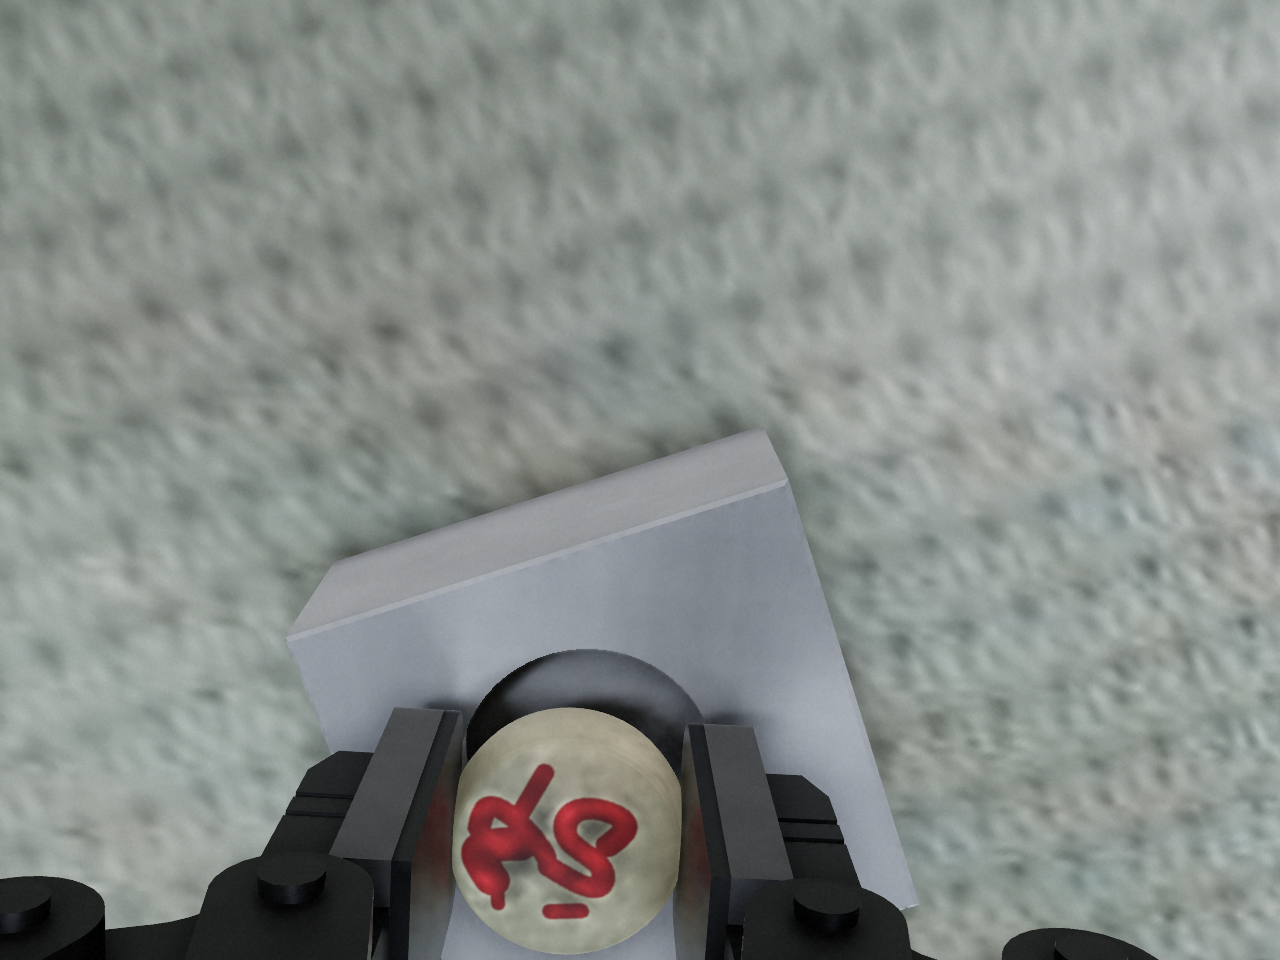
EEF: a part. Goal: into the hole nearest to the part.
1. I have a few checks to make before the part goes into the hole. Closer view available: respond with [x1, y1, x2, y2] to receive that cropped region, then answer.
[250, 370, 840, 960]
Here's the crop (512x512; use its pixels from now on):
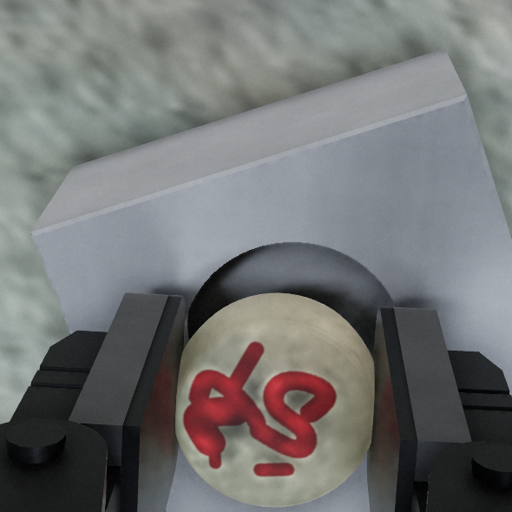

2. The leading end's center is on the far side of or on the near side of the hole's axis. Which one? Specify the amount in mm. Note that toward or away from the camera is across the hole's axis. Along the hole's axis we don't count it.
4 mm to the far side

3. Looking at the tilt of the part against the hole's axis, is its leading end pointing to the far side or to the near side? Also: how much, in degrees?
1 deg to the far side

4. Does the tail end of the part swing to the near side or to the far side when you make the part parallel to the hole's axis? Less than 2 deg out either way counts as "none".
none

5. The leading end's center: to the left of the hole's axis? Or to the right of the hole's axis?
Left

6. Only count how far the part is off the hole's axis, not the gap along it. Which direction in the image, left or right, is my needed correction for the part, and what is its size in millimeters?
Right, 2 mm
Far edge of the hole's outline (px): (286, 447)
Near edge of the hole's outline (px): (299, 242)
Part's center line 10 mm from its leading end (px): (274, 416)
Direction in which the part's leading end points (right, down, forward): [-0.02, -0.22, 0.98]

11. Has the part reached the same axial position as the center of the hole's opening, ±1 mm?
Yes
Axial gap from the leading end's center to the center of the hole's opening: 0 mm
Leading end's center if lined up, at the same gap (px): (293, 347)
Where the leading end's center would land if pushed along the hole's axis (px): (277, 378)
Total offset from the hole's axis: 5 mm
